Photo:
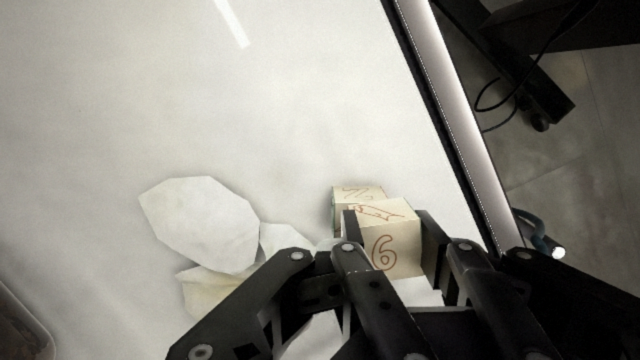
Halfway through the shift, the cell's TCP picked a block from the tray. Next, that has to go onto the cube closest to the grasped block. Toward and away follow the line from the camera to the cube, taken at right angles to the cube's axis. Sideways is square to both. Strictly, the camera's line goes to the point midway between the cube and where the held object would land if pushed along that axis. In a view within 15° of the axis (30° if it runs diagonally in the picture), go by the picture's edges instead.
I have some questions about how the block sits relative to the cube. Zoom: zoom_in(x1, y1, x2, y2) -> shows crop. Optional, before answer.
zoom_in(310, 160, 470, 320)
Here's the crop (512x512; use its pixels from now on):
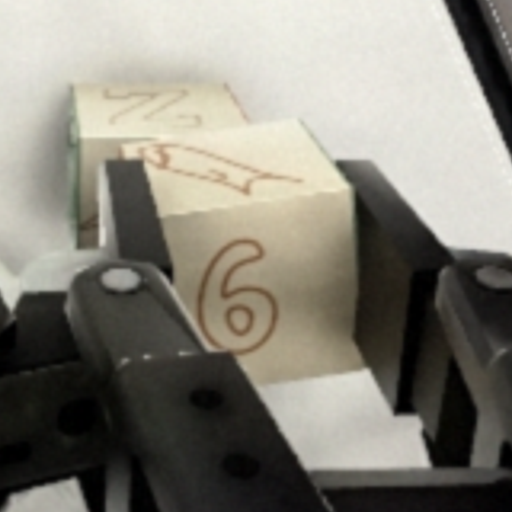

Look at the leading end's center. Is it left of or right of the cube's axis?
Right

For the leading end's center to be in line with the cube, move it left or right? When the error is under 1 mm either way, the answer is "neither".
Left

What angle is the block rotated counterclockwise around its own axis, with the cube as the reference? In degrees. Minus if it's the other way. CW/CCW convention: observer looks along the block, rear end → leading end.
9

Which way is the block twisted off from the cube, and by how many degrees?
Counterclockwise, 9°

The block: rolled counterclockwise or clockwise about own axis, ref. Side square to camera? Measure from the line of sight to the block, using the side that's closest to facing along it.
Clockwise

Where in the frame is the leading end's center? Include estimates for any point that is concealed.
(217, 211)

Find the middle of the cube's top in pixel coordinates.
(164, 216)

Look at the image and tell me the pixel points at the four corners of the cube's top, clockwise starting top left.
(76, 135), (259, 134), (249, 294), (74, 294)

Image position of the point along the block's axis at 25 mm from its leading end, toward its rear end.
(248, 282)

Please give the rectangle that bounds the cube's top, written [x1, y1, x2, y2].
[74, 134, 259, 294]

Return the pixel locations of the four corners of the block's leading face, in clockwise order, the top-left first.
(117, 144), (300, 116), (314, 275), (140, 301)

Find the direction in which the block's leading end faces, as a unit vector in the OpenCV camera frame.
[-0.01, -0.28, 0.96]

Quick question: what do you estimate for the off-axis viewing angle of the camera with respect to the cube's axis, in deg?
26 deg

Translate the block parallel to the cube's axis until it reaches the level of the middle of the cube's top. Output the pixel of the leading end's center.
(216, 207)
